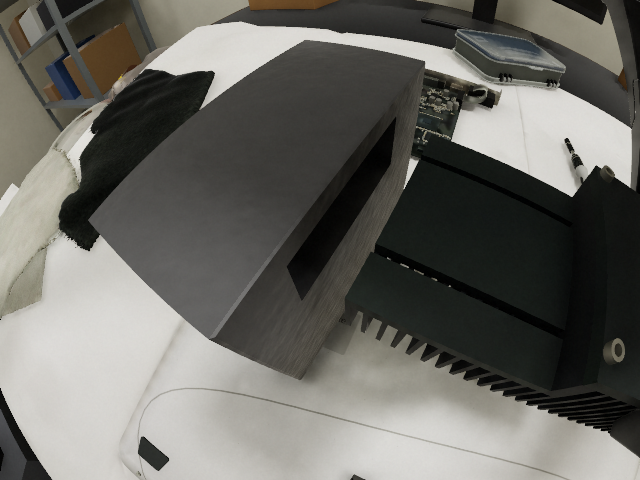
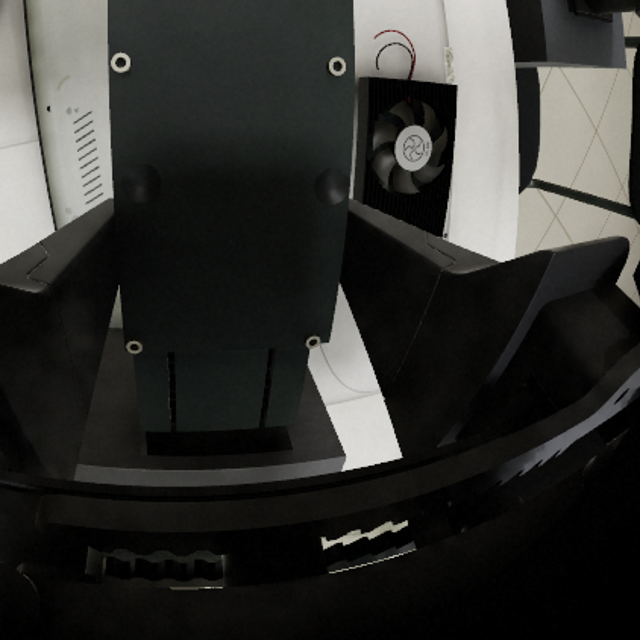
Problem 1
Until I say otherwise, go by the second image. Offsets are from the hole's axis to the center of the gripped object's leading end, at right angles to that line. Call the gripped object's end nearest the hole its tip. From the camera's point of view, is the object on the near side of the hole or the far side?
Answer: The far side.
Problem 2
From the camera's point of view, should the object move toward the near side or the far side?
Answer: Toward the near side.
